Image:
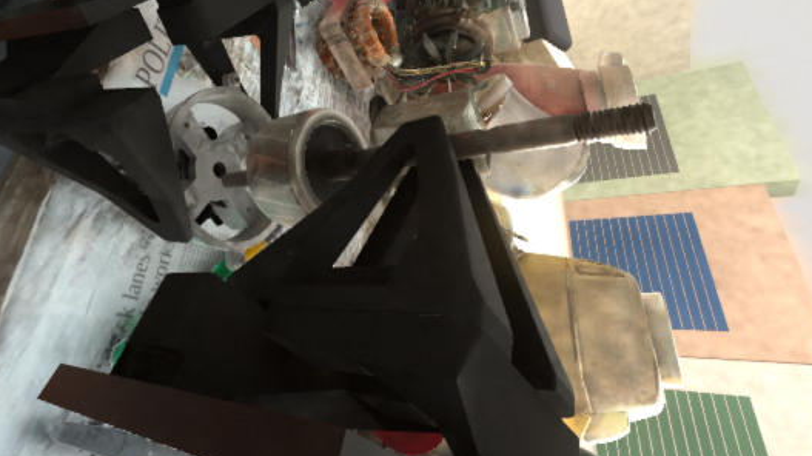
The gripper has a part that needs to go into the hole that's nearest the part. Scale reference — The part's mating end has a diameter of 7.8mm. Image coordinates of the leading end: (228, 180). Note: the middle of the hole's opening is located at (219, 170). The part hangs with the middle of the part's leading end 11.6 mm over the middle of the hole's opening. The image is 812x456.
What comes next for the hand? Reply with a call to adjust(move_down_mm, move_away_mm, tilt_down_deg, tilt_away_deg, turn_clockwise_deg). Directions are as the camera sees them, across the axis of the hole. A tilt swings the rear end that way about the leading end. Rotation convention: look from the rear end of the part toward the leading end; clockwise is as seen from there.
adjust(-6.0, 6.6, -1, 8, 0)
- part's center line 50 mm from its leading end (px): (303, 169)
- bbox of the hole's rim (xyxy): [213, 161, 225, 178]
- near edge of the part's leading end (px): (221, 182)
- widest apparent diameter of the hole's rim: 16 px
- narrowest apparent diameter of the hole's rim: 12 px
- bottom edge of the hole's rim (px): (221, 178)
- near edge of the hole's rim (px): (213, 171)
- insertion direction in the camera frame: [-0.86, 0.17, 0.48]
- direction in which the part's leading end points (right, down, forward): [-0.78, 0.15, 0.60]
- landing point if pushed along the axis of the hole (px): (211, 183)
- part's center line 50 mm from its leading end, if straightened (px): (314, 166)
